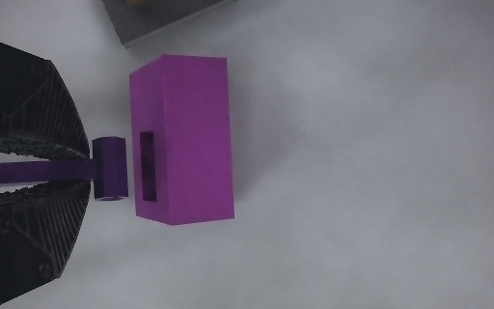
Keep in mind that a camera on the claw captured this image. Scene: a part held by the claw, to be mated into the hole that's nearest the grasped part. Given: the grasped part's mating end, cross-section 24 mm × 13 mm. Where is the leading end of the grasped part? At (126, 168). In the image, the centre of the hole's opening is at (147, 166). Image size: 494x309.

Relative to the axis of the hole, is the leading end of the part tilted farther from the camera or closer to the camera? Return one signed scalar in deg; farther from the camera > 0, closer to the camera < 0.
-14
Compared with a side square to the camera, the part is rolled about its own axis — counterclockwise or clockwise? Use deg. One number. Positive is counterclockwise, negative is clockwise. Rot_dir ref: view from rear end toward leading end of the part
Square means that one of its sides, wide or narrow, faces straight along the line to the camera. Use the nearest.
11
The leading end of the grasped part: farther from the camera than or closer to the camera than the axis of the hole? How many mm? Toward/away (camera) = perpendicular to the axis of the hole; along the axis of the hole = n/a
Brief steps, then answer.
Leading end at (126, 168), hole at (147, 166)
Gap along the axis ≈ 8.5 mm
Pushed straight in, it lands at (147, 167)
Its miss has a component of 0.8 px farther from the camera
Scale that way ≈ 0.77 px/mm
Offset = 0.8 / 0.77 = 1.0 mm
Final answer: 1.0 mm farther
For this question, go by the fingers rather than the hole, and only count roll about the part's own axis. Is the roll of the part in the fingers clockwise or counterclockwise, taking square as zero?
counterclockwise
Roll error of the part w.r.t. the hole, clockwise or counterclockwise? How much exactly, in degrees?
11° counterclockwise
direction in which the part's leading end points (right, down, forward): [0.96, -0.04, 0.26]
